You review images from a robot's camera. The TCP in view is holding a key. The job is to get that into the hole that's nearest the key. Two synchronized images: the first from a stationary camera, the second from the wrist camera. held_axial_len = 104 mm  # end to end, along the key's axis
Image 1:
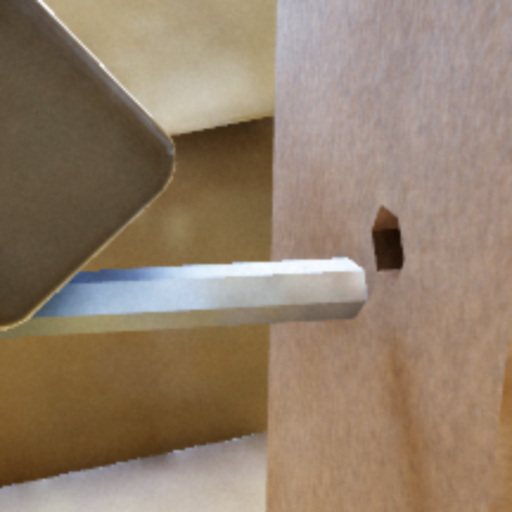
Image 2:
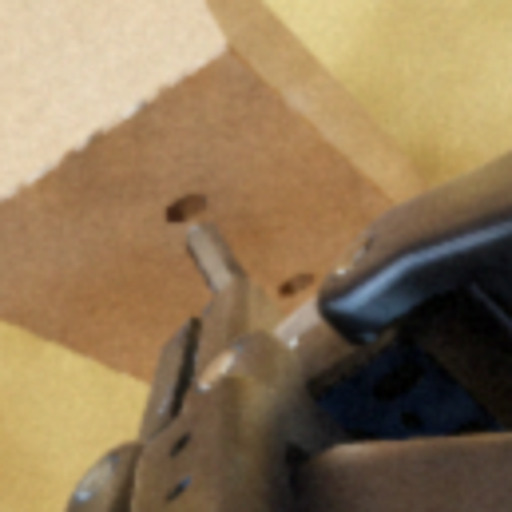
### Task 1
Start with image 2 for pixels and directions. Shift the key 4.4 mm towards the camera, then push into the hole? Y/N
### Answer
No. Tilt the key's rear end 4.6° left and 8.0° away from the camera, pivoting on its leading end. Then make that move, and guide it straight in.
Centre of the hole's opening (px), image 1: (387, 245)
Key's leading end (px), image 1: (353, 288)
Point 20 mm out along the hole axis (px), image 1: (155, 270)
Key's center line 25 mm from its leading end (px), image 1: (79, 302)
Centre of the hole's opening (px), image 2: (186, 208)
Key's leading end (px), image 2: (199, 235)
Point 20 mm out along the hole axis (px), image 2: (243, 328)
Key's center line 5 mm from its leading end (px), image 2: (214, 260)
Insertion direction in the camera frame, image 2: [-0.36, -0.80, 0.48]
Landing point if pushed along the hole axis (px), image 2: (193, 222)
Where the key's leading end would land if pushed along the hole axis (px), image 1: (379, 285)
